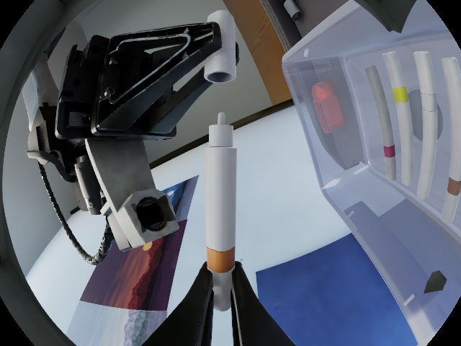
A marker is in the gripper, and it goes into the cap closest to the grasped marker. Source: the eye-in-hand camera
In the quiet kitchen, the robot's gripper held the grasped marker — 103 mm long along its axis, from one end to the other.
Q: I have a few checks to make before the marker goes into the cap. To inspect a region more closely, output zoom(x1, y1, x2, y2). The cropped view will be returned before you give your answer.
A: zoom(100, 50, 280, 230)
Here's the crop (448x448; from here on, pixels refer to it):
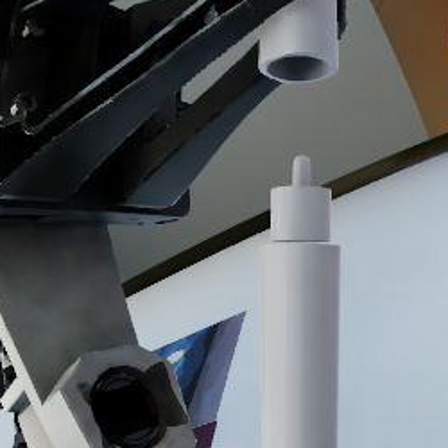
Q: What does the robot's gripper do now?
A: Move the marker 1 mm to the left and 2 mm nearer to the camera. Then slide it straight in.
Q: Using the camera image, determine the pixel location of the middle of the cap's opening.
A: (298, 69)
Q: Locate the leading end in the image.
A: (301, 155)
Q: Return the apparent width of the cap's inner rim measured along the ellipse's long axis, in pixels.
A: 64 px
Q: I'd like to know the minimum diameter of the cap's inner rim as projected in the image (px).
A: 25 px
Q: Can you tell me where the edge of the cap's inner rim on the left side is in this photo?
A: (266, 69)
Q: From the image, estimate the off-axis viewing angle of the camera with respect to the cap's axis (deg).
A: 65°
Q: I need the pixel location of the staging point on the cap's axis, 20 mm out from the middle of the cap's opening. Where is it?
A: (298, 178)
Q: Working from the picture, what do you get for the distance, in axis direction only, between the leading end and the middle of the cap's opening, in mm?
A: 15 mm
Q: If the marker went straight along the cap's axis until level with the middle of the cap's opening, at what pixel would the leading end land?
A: (301, 74)
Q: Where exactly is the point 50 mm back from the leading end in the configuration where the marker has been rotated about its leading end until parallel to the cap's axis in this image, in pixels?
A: (305, 435)
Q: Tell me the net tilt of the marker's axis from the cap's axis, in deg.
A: 1°
